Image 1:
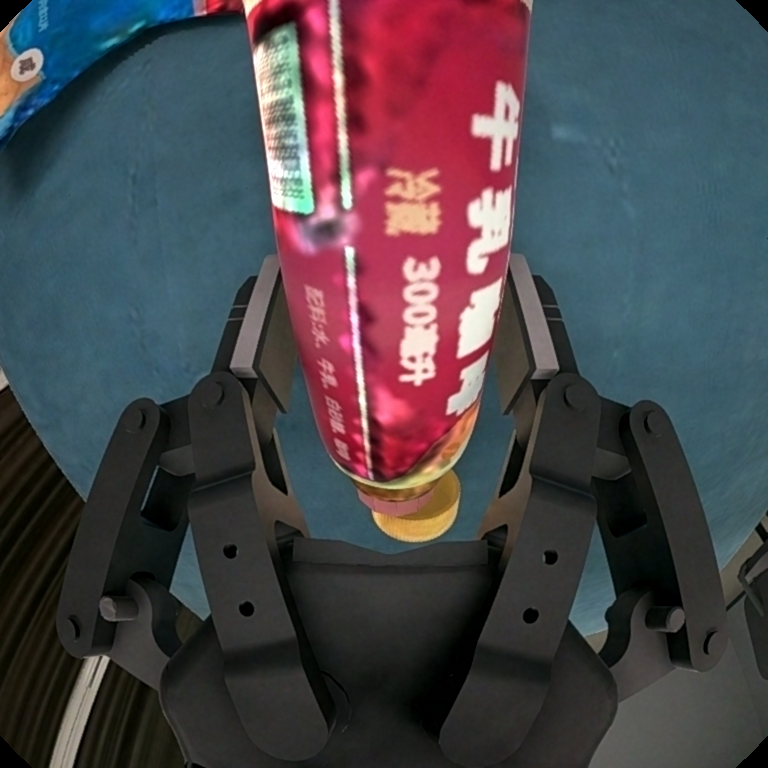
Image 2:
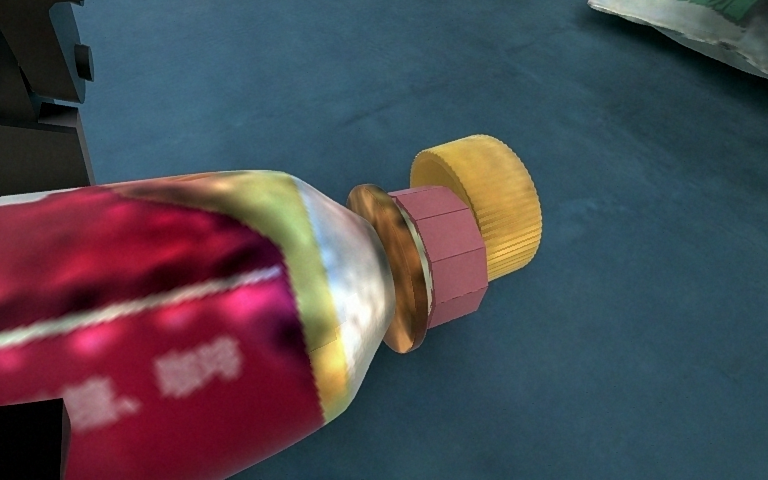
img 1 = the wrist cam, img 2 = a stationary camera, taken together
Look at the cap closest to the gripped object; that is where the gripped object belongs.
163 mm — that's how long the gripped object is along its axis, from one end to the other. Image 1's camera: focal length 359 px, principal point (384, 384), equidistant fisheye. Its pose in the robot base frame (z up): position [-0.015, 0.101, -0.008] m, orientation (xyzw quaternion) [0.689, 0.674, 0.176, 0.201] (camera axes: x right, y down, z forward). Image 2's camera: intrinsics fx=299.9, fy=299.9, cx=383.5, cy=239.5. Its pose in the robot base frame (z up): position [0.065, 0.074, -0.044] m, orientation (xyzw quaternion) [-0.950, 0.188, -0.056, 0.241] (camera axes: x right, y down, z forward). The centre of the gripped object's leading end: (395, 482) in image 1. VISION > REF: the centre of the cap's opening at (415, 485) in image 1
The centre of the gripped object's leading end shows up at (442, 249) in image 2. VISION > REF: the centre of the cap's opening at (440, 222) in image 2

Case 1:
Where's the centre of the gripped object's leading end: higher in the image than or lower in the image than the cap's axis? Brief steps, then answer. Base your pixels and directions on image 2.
Leading end at (442, 249), cap at (440, 222)
Gap along the axis ≈ 4.0 mm
Pushed straight in, it lands at (457, 244)
Its miss has a component of 26.8 px down in the image
Scale that way ≈ 3.87 px/mm
Offset = 26.8 / 3.87 = 6.9 mm
Answer: lower
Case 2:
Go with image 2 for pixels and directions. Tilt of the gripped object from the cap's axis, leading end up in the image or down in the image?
down
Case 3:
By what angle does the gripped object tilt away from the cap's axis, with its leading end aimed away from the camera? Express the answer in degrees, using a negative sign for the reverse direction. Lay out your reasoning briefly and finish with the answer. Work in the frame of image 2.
If it were straight, the gripped object would be seen about 69° from end-on
It's seen about 59° from end-on
Its rear end leans 69 - 59 = 10° toward the camera, so its leading end points away from the camera
Answer: 10
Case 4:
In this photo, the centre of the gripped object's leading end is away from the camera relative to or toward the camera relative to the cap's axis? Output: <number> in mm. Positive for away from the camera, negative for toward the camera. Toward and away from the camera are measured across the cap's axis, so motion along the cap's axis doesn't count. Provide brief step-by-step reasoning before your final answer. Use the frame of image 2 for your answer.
Image 2: leading end at (442, 249), cap at (440, 222)
Image 1: leading end at (395, 482), cap at (415, 485)
Let g be the gap along the axis, d the offset away from image 2's camera, and s the offset downward in image 2
s ≈ 6.9 mm
In image 2 it looks 1.7 mm out along the axis: 0.92 g + 0.38 d - 0.02 s = 1.7
In image 1 it looks 1.0 mm out along the axis: 0.68 g + 0.69 d + 0.25 s = 1.0
Solving: g = 4.1 mm, d = -5.1 mm
Answer: -5.1
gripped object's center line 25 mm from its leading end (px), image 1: (395, 443)
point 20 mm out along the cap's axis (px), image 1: (416, 449)
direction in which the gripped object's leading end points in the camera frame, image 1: [0.03, 0.75, 0.66]
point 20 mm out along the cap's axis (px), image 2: (370, 247)
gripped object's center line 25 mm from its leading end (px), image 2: (346, 277)
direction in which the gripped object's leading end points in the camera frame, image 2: [0.91, -0.23, 0.35]
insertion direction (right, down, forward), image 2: [0.92, -0.33, 0.20]
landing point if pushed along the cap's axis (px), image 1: (395, 488)
